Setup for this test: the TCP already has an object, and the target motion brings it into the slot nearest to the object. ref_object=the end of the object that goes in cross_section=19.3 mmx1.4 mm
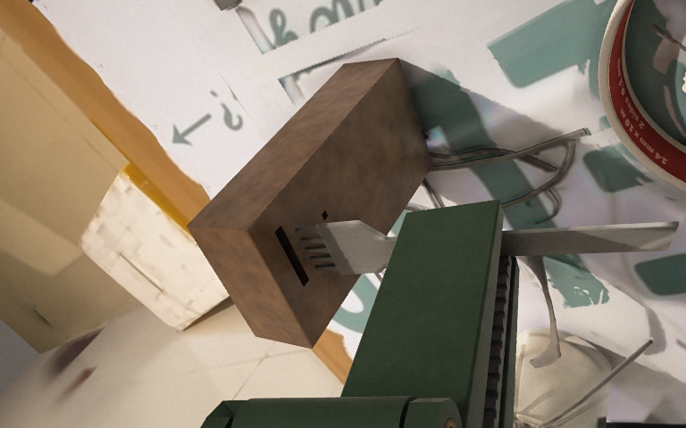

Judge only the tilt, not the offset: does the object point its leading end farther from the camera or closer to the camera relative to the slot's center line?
Closer
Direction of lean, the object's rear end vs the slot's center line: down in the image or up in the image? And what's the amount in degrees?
6.5° up
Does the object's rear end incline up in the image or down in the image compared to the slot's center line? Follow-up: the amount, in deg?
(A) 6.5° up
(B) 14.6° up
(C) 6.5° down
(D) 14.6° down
A
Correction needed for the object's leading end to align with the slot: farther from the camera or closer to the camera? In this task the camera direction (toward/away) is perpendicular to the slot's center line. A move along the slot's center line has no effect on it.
Closer
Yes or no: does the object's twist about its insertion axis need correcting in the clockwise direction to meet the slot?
Yes
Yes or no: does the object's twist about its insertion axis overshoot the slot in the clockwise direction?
No
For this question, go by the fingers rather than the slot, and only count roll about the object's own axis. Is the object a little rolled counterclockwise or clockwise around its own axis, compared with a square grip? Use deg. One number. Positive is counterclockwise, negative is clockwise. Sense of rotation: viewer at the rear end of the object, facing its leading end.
2.8
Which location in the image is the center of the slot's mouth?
(292, 257)
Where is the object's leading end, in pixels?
(304, 249)
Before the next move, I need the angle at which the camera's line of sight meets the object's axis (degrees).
55.9
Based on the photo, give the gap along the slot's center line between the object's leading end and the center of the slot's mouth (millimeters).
1.5
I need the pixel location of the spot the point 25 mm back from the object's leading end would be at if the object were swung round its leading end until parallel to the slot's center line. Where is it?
(378, 257)
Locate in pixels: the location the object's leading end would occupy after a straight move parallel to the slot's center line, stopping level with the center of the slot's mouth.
(300, 249)
